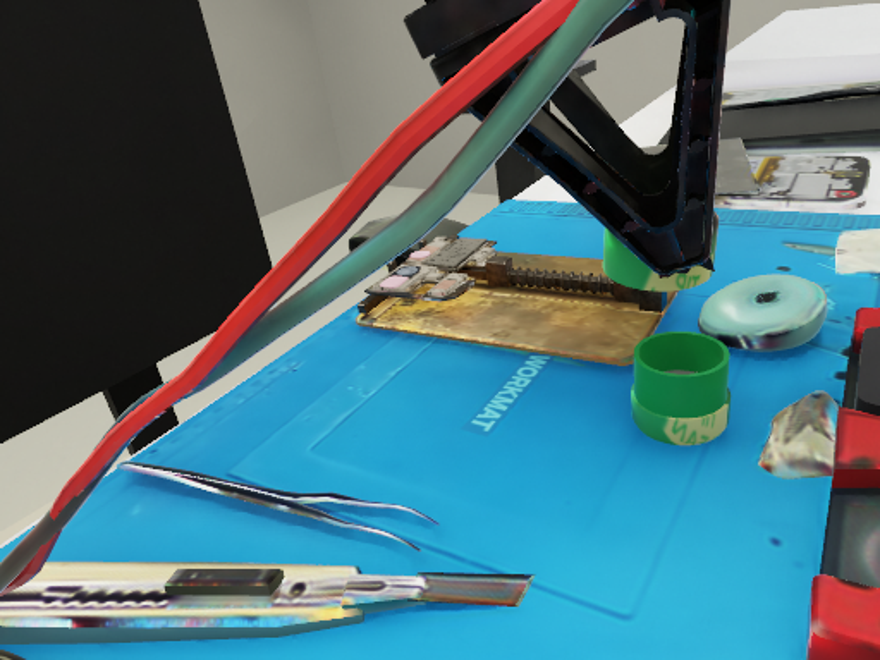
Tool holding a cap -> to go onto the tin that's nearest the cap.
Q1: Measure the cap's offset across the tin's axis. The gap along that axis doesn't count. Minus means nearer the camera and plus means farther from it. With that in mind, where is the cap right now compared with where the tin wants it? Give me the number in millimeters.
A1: +6.0 mm
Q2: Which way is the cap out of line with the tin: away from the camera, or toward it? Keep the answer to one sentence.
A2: It is out of line away from the camera.
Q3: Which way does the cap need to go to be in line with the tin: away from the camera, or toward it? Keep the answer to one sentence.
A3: It needs to go toward the camera.
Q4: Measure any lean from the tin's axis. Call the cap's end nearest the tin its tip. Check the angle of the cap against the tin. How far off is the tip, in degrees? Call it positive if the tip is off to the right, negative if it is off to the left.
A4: -3.9°
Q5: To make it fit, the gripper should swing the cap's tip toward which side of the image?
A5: Right
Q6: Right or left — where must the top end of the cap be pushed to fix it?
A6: It must be pushed to the left.
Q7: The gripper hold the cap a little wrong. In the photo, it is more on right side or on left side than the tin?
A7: Left side
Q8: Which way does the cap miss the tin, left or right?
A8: left
